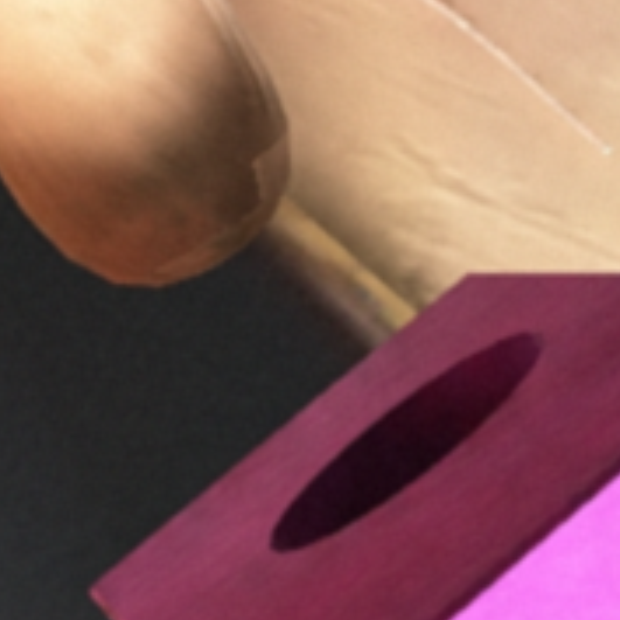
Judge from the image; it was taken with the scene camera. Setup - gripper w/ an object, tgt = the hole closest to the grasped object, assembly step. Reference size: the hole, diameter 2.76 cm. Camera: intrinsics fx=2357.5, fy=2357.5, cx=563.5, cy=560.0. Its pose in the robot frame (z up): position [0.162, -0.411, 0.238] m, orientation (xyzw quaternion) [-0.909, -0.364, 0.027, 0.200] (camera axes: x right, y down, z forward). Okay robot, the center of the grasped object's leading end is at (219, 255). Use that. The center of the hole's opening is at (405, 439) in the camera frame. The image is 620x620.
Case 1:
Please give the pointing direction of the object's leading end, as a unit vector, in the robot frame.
[0.82, -0.09, -0.56]
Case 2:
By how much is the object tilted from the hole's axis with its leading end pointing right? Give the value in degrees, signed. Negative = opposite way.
-6
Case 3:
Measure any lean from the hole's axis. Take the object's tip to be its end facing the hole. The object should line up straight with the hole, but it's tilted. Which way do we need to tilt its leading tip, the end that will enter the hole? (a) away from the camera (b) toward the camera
b
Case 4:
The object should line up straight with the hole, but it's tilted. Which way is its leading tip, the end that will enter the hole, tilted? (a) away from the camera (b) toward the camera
a
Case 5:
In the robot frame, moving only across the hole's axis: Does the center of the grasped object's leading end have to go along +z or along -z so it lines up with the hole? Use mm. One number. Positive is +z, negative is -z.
6
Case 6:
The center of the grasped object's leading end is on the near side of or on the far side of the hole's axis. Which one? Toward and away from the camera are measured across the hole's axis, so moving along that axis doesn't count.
far side
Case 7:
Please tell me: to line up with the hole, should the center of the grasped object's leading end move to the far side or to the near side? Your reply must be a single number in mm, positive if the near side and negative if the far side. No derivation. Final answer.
7
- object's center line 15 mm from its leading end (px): (117, 93)
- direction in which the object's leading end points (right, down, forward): [0.49, 0.81, 0.33]
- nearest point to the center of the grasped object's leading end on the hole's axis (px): (249, 243)
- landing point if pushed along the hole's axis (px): (371, 445)
